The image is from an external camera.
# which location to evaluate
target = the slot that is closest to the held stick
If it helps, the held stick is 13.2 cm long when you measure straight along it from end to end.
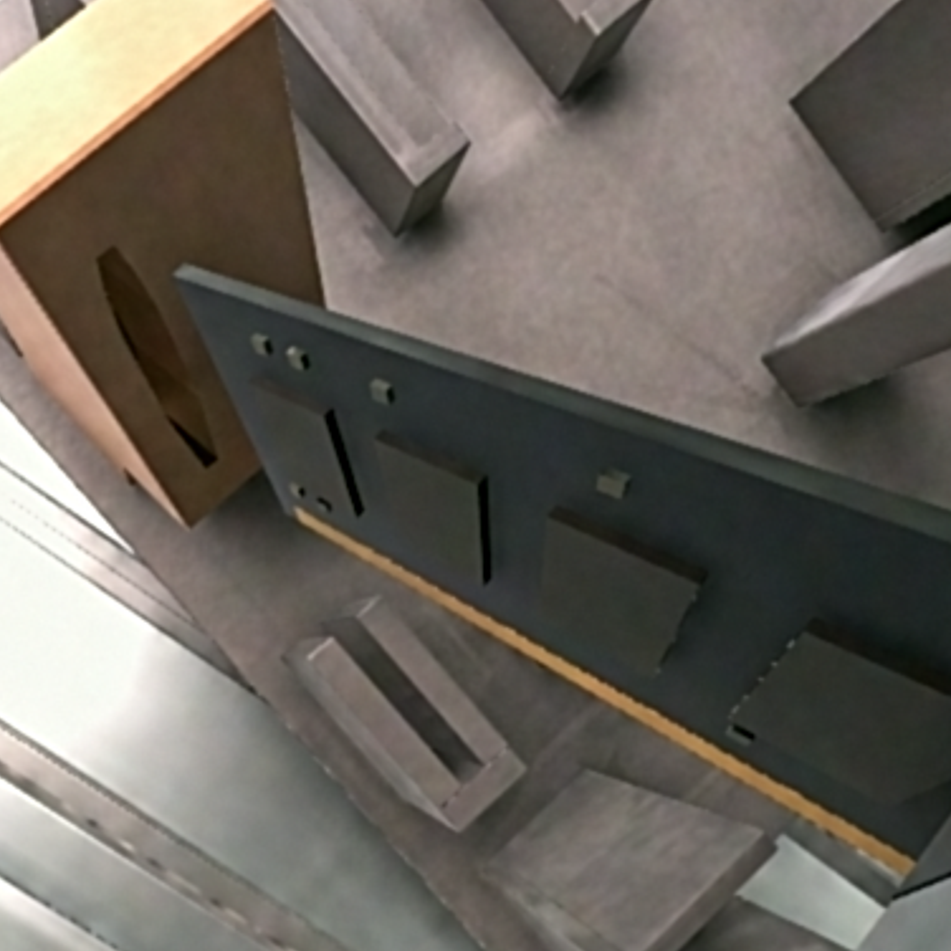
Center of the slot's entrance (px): (169, 378)
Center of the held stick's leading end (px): (245, 413)
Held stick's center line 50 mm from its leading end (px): (815, 686)
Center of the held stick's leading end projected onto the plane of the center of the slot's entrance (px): (158, 344)
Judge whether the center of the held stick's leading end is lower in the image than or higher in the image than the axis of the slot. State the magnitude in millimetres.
Higher, 2.2 mm
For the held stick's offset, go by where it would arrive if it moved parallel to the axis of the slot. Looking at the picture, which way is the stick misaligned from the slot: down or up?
Up
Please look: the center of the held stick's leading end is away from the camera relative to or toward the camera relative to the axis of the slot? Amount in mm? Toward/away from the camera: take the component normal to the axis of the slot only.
Toward, 3.9 mm
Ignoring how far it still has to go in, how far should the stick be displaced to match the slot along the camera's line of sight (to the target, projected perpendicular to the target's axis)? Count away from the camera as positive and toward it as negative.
+3.9 mm
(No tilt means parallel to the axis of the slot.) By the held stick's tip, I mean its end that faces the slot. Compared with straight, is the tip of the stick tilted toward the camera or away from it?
The tip is tilted 5° away from the camera.
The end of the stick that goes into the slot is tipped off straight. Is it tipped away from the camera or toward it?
away
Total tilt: 10°
